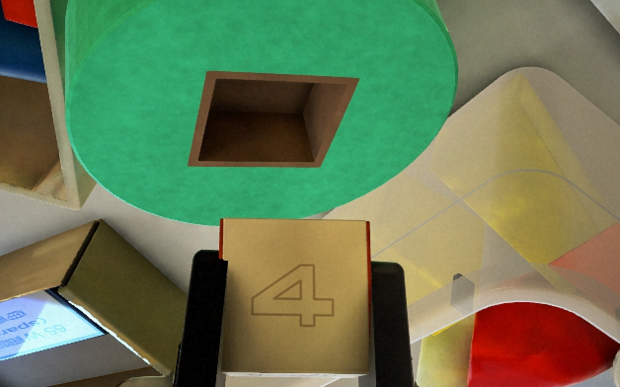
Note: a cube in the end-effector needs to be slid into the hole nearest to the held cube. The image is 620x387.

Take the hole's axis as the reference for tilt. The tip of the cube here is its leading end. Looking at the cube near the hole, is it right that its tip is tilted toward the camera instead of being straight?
Yes

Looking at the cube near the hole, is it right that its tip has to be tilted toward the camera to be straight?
No

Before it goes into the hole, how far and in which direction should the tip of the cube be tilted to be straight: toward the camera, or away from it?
17° away from the camera

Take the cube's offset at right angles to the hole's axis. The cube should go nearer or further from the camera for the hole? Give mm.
Further, 8.1 mm.

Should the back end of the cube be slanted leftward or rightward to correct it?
It should be slanted rightward.

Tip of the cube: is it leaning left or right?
Right.
